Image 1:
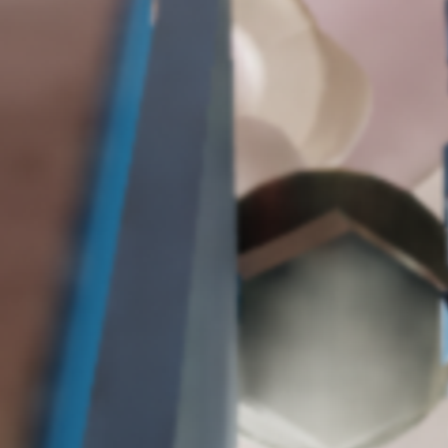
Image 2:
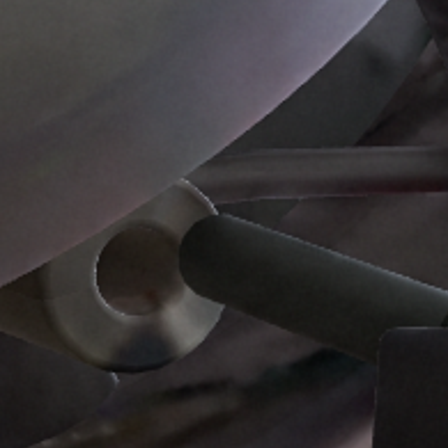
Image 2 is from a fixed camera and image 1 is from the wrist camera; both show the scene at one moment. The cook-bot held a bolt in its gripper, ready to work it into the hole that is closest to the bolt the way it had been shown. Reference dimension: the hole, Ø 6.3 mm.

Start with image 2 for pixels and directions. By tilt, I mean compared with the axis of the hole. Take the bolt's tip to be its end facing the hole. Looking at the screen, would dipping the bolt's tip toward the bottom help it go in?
Yes
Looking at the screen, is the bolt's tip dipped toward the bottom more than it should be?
No
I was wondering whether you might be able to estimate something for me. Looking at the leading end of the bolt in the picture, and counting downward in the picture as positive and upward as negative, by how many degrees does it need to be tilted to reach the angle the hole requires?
+2°
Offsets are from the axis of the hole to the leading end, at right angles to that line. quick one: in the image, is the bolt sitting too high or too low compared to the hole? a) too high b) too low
a
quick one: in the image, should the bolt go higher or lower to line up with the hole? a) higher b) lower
b
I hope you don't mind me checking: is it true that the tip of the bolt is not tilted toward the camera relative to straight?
No
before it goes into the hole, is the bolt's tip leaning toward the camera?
yes
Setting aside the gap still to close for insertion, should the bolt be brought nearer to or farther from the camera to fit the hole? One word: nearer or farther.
farther
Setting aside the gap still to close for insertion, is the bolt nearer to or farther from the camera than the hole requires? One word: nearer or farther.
nearer
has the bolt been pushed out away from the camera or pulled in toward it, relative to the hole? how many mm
pulled in toward the camera, 1.4 mm
